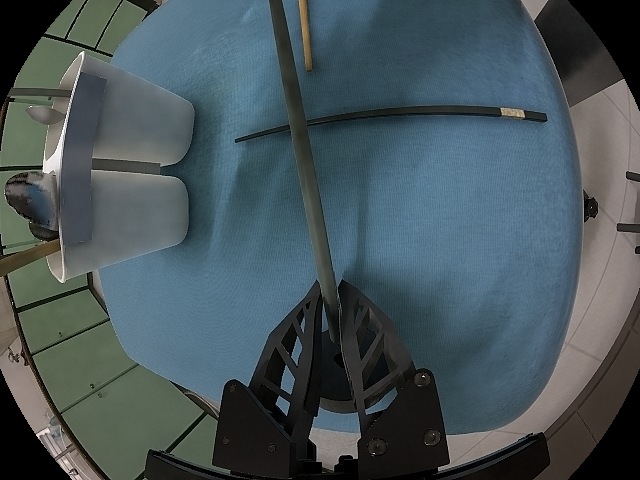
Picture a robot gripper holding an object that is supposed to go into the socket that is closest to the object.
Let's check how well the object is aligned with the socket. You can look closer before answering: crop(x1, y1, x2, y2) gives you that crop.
crop(280, 310, 380, 410)
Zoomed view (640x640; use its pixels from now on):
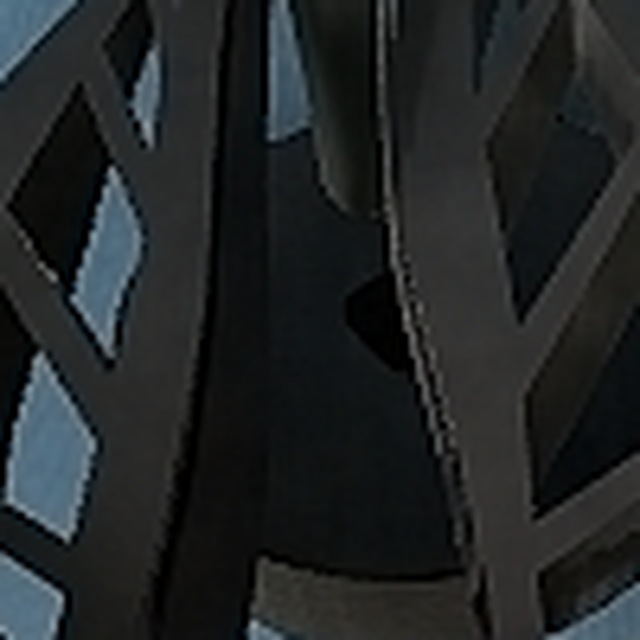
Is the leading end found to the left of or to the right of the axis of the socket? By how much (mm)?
2.4 mm left
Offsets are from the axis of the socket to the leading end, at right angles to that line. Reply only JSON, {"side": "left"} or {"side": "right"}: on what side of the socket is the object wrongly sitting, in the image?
{"side": "left"}
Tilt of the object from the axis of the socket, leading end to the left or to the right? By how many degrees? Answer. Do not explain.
1 deg right
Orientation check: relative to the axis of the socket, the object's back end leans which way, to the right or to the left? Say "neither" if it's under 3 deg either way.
neither
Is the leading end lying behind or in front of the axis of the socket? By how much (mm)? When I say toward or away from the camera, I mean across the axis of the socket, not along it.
3.8 mm behind
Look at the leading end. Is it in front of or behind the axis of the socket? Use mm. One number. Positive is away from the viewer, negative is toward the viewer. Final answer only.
3.8
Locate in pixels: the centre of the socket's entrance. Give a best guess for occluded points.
(416, 311)
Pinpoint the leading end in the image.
(371, 193)
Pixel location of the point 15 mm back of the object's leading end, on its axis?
(348, 70)
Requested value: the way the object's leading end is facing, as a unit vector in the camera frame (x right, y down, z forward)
[0.17, 0.92, 0.35]
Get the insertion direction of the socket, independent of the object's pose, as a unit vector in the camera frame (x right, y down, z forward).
[0.15, 0.91, 0.40]
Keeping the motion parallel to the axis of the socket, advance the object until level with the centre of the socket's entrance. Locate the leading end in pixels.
(386, 285)
